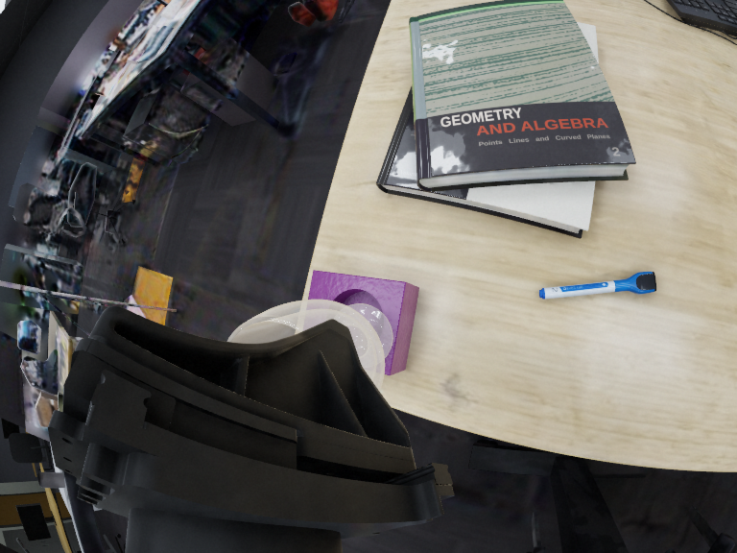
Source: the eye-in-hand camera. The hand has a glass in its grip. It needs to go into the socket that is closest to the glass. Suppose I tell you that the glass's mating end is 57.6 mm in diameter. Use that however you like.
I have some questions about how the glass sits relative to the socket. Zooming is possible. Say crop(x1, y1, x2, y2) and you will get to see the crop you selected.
crop(310, 240, 480, 410)
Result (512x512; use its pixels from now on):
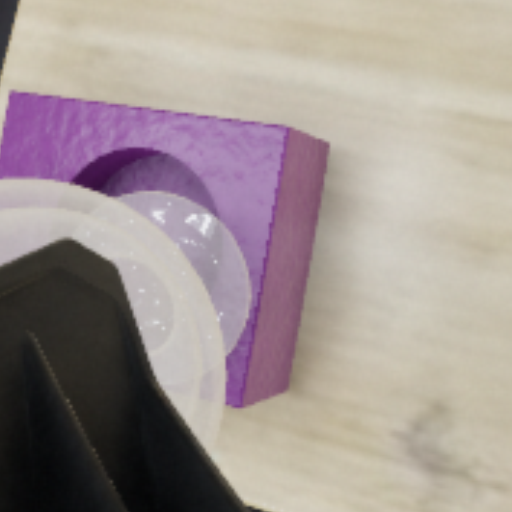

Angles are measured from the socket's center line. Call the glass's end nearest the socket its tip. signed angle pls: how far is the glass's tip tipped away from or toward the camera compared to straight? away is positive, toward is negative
+7°

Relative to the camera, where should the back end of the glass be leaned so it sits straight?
Away from the camera

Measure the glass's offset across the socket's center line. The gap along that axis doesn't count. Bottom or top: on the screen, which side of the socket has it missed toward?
bottom

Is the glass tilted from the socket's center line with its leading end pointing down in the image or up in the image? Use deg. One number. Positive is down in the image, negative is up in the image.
-12

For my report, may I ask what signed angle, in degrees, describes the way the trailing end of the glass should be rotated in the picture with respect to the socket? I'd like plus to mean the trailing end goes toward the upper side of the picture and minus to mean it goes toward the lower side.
+12°

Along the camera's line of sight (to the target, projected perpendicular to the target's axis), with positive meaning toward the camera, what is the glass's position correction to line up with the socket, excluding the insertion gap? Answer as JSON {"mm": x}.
{"mm": -12}
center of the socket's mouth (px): (131, 244)
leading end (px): (155, 287)
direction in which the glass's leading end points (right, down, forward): [0.30, -0.05, 0.95]
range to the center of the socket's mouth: 29.6 cm
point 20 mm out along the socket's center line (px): (99, 242)
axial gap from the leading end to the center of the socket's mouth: 9 mm
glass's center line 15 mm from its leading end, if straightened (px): (131, 288)
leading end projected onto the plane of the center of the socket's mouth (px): (168, 287)
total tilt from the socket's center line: 14 degrees
